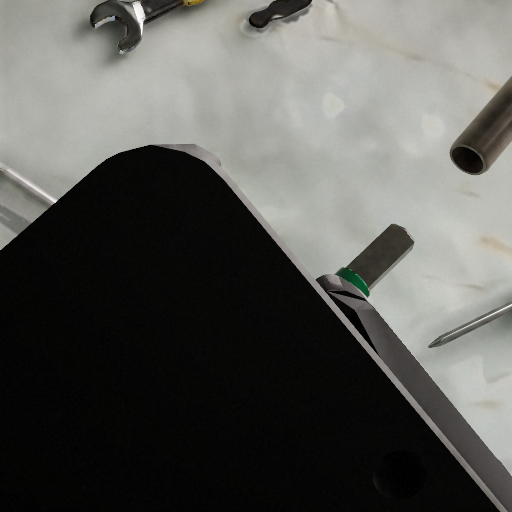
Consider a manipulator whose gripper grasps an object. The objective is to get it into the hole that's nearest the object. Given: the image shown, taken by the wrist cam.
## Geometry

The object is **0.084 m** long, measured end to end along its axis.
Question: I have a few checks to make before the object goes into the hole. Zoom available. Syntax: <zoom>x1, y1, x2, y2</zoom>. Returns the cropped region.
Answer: <zoom>240, 110, 490, 360</zoom>
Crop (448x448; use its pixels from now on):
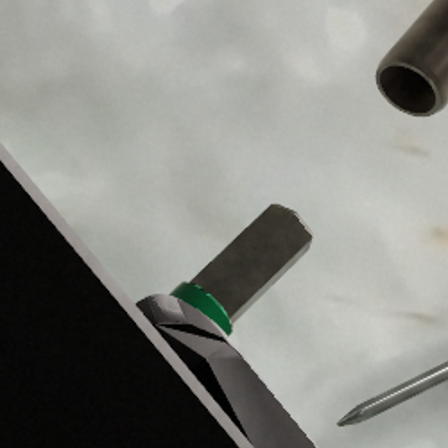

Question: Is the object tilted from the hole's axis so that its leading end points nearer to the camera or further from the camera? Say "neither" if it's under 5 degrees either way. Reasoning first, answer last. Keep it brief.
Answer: Leading end at [293, 223]
10 mm back along its center line: [247, 267]
If it were straight, that would be at [253, 270]
The difference has a component of 1.8 px further from the camera
At about 2.8 px/mm, that's 1.8 / 2.8 = 0.6 mm
Its rear end leans asin(0.6 / 10) = 3° that way, so its leading end points nearer to the camera
Answer: neither

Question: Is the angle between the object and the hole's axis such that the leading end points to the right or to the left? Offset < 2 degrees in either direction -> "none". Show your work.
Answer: Leading end at [293, 223]
10 mm back along its center line: [247, 267]
If it were straight, that would be at [253, 270]
The difference has a component of 6.5 px to the left
At about 6.89 px/mm, that's 6.5 / 6.89 = 0.9 mm
Its rear end leans asin(0.9 / 10) = 5° that way, so its leading end points to the right
Answer: right

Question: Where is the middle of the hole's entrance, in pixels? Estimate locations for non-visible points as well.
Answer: [407, 89]

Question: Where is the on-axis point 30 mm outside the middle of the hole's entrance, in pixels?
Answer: [296, 220]

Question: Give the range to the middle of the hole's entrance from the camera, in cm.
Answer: 18.1 cm

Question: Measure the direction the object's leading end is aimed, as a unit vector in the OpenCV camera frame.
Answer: [0.73, -0.66, 0.21]

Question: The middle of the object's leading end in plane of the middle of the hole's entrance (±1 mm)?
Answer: no

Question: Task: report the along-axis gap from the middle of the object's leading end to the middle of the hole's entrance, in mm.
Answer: 31.1

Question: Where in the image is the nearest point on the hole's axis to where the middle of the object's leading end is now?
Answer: [292, 225]

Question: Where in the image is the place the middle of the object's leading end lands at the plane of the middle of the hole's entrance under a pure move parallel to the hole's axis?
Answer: [408, 88]
